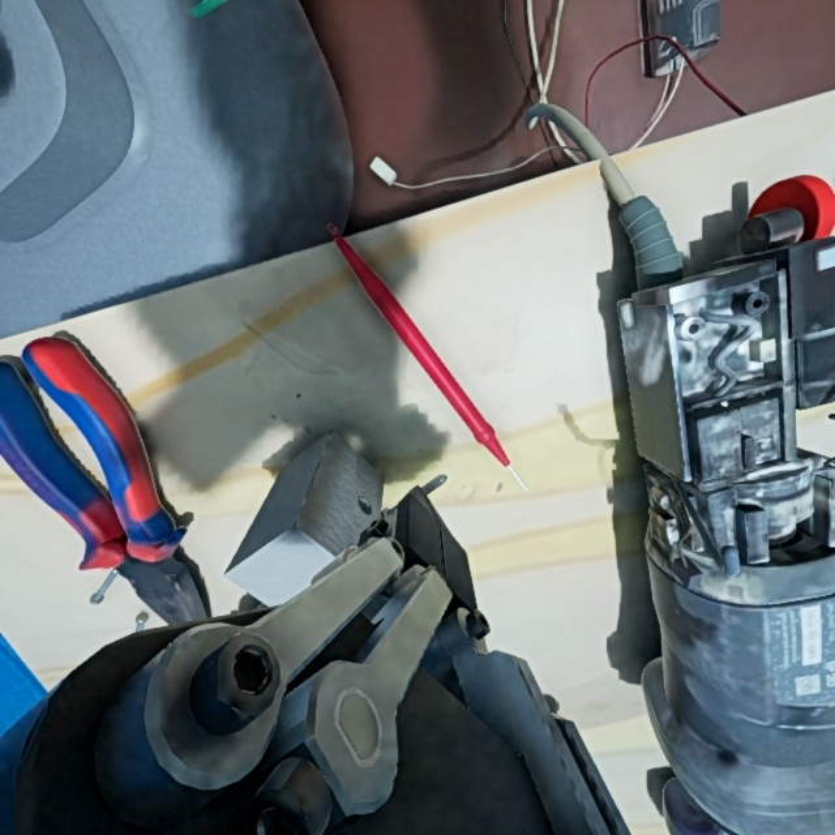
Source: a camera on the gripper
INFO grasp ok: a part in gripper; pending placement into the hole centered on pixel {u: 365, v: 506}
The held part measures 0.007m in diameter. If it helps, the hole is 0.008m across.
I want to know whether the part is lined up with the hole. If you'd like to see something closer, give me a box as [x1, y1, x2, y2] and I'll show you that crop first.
[330, 460, 470, 600]
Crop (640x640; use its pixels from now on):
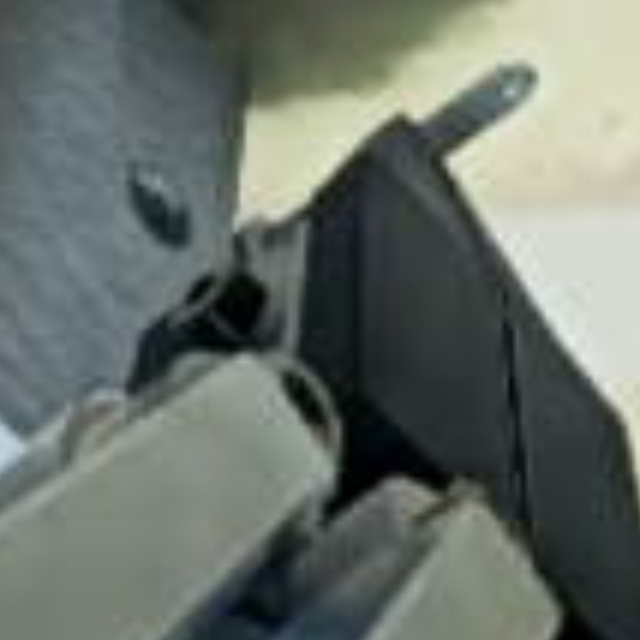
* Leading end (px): (251, 267)
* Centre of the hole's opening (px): (160, 208)
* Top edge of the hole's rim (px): (137, 170)
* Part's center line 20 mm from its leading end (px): (421, 147)
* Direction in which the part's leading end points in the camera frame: [-0.74, 0.59, 0.33]
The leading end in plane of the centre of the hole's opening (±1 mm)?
No
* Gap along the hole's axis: 0.0084 m
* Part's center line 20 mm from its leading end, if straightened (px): (431, 150)
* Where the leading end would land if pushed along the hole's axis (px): (179, 314)
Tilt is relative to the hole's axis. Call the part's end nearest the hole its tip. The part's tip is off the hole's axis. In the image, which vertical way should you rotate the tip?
Up
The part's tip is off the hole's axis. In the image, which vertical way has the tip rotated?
Down
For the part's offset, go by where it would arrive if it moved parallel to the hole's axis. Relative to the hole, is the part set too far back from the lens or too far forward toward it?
Too far forward toward the lens, 6.8 mm.
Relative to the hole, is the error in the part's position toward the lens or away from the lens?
Toward the lens
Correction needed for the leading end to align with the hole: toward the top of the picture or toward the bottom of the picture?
Up
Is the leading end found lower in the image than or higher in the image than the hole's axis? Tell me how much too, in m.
0.0088 m lower
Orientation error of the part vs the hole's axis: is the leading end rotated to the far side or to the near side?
Far side
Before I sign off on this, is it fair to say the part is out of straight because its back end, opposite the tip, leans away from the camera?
No
